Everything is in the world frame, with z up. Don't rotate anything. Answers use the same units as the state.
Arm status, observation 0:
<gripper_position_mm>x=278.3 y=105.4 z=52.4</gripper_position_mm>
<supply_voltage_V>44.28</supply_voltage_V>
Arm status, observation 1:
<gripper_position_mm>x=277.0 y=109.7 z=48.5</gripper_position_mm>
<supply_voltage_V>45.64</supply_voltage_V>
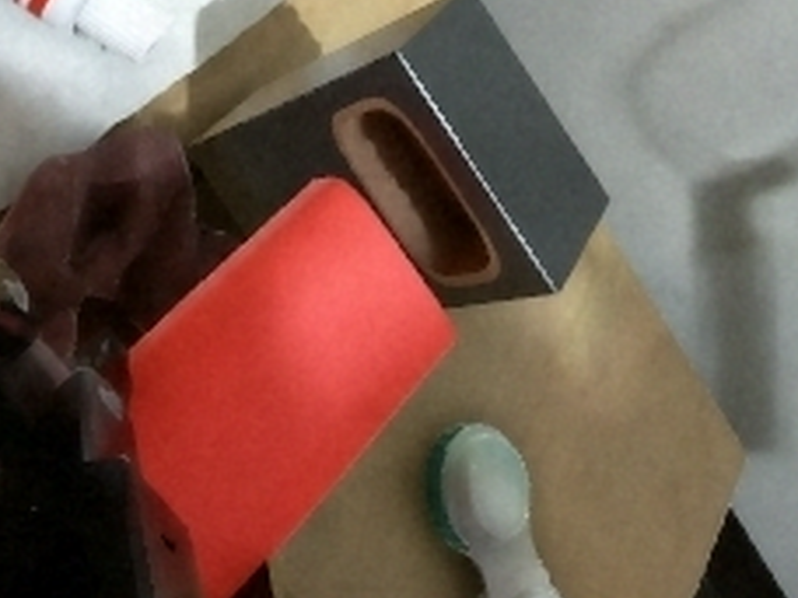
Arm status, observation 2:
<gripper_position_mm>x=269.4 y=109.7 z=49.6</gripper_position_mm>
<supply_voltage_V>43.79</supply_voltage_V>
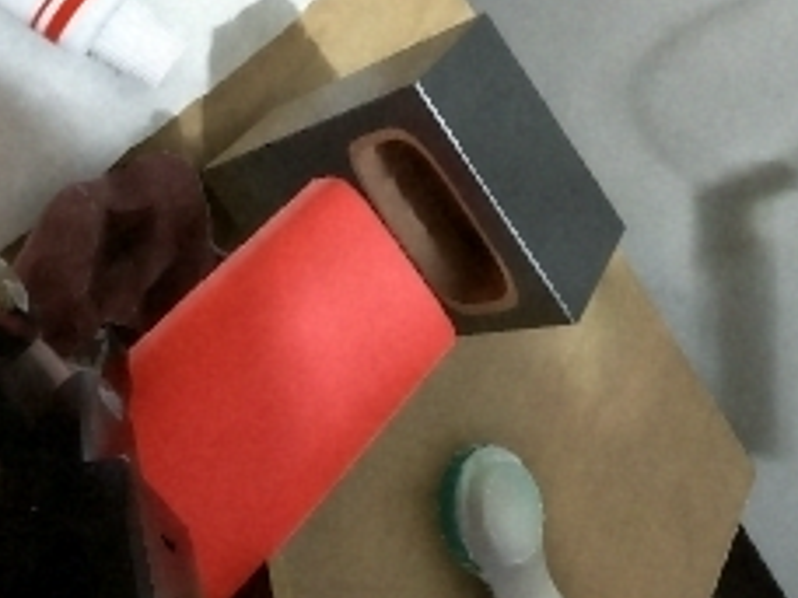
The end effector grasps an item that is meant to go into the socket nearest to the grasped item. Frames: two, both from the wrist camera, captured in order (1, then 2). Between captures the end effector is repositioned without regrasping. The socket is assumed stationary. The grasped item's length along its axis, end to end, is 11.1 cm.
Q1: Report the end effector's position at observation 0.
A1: x=278.3 y=105.4 z=52.4

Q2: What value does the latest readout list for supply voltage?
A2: 43.79 V
